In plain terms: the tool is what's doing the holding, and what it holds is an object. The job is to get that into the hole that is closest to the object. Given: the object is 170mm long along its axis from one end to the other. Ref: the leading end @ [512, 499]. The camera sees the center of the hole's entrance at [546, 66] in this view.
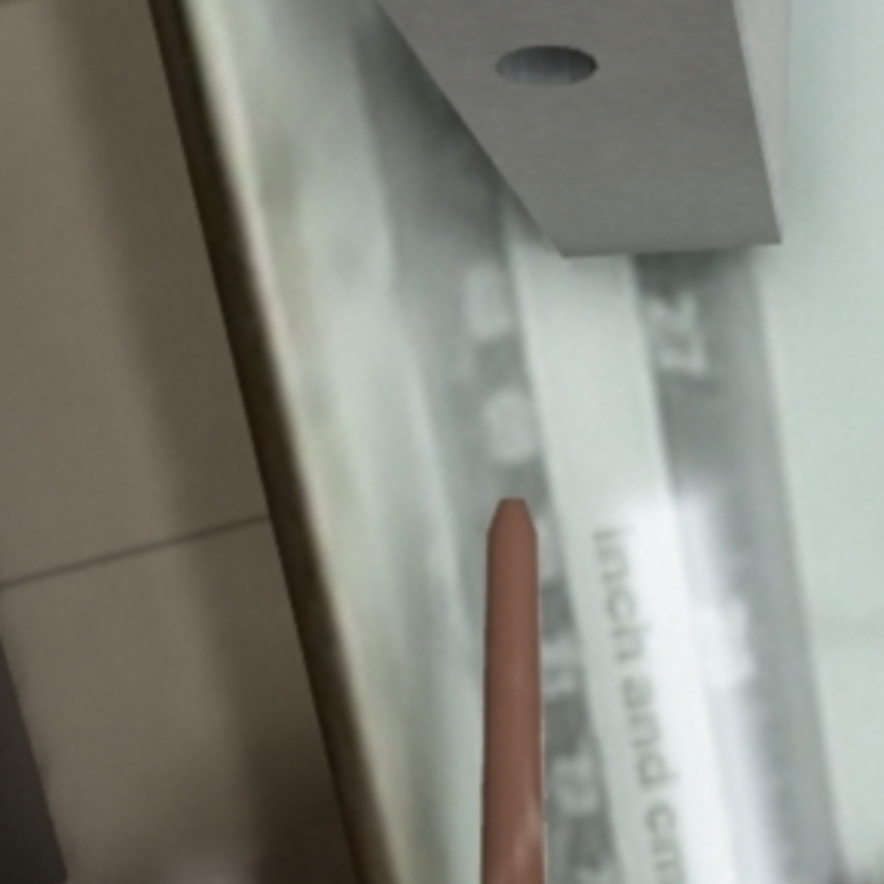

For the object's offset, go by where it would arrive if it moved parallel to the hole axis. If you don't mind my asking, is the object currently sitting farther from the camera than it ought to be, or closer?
farther
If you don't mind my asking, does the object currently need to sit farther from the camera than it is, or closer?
closer
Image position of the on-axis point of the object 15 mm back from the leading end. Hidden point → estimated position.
[512, 747]
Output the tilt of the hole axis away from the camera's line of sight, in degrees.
70
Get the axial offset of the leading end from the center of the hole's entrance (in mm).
23
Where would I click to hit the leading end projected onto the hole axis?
[546, 496]
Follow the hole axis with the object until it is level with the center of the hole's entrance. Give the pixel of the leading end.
[510, 78]
